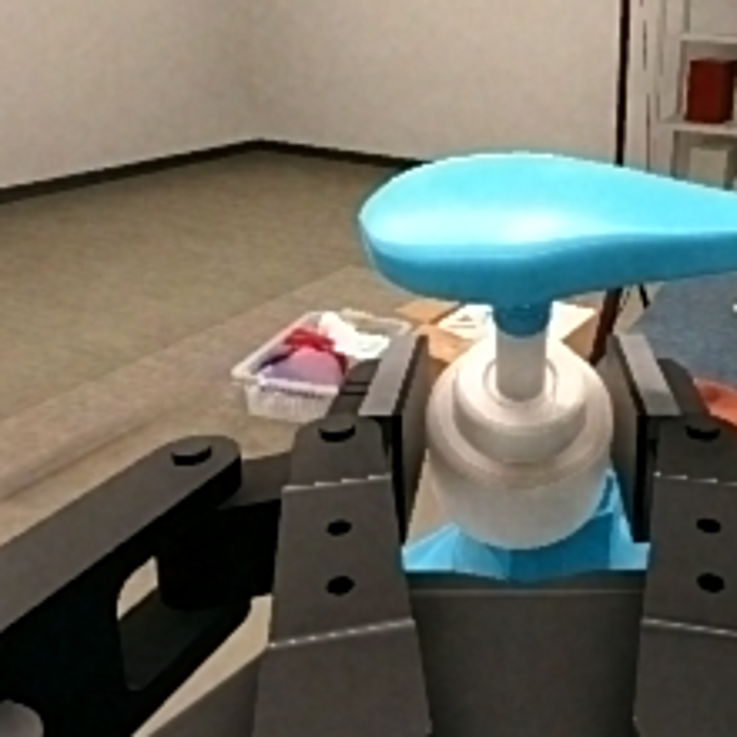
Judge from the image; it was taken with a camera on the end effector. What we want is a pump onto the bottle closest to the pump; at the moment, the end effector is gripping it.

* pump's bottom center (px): [518, 464]
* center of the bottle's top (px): [555, 483]
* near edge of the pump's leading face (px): [513, 548]
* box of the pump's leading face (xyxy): [430, 392, 607, 548]
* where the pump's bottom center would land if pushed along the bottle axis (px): [516, 521]
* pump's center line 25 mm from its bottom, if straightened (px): [522, 349]
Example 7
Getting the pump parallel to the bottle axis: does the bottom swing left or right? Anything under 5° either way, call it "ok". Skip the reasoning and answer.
ok
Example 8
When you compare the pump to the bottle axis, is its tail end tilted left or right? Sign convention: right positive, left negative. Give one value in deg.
0
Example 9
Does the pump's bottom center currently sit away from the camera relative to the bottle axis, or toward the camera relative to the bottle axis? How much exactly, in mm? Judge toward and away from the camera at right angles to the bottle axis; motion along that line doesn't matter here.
14.0 mm toward
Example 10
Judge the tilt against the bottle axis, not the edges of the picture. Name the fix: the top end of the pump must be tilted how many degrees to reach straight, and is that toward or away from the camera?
24 degrees away from the camera
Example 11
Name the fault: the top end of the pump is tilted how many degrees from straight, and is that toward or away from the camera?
24 degrees toward the camera
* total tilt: 24°
